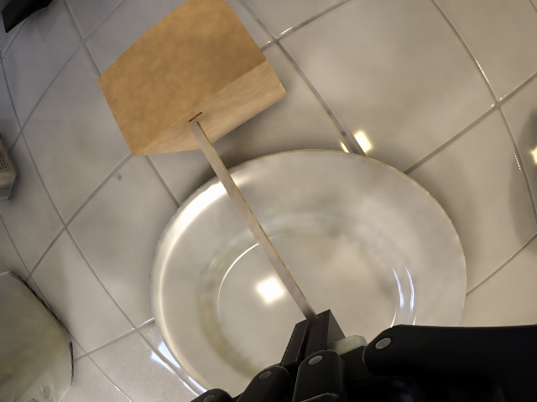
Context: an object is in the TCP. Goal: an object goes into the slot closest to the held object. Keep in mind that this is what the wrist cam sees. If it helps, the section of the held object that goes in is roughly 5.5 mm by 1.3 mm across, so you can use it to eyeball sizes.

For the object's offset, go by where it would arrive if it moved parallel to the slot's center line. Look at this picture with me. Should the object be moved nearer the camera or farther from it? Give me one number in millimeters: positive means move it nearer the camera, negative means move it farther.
+5.2 mm

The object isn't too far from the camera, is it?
Yes, it is.

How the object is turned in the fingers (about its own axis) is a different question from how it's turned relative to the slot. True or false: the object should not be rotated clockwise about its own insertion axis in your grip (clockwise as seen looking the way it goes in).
False

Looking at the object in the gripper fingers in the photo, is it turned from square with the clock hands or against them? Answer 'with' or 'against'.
against

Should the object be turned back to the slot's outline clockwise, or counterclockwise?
clockwise

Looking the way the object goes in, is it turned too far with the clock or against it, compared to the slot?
Against it

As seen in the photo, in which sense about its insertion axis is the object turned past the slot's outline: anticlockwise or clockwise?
anticlockwise

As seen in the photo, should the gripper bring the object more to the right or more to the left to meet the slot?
It should bring it more to the right.

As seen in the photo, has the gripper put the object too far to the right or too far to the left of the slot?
It has put it too far to the left.

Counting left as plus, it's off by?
1.9 mm

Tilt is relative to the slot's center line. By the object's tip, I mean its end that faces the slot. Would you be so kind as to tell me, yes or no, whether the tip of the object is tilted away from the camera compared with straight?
Yes

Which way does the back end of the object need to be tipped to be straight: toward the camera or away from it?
The back end needs to be tipped away from the camera.
